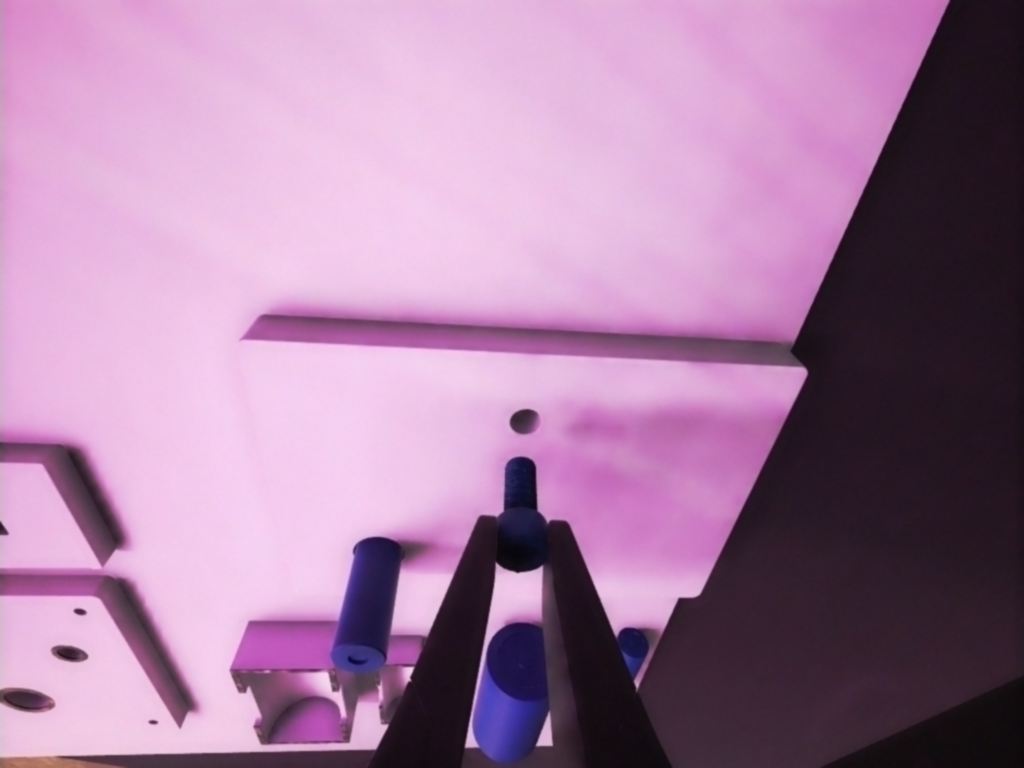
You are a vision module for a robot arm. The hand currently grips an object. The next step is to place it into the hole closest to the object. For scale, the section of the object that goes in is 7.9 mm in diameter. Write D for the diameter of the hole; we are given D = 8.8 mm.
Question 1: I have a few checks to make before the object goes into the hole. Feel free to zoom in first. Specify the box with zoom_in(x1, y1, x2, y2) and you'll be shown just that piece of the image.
zoom_in(410, 370, 620, 580)
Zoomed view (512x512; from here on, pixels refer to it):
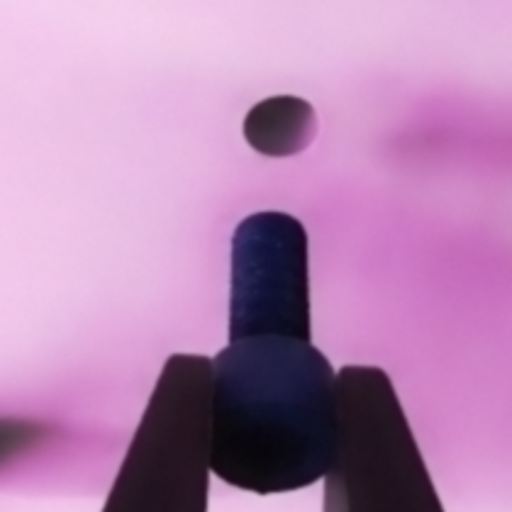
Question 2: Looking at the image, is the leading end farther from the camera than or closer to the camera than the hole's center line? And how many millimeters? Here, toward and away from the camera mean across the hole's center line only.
farther, 2.1 mm
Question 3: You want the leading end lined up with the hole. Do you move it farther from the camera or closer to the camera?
closer
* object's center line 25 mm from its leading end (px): (270, 423)
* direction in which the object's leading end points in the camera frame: [0.01, -0.53, 0.84]
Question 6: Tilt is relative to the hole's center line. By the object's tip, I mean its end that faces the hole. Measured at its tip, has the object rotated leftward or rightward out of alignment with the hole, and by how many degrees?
Rightward, 3°
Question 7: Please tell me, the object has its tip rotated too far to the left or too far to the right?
Too far to the right.
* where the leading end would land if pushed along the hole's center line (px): (260, 143)
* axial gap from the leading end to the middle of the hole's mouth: 15.5 mm
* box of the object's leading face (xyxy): [232, 207, 306, 263]
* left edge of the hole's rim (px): (244, 131)
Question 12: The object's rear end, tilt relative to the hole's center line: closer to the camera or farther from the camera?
closer
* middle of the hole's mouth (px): (282, 127)
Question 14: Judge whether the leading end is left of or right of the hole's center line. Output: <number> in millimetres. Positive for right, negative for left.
-2.7
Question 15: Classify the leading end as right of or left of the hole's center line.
left
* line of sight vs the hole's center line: 39 deg
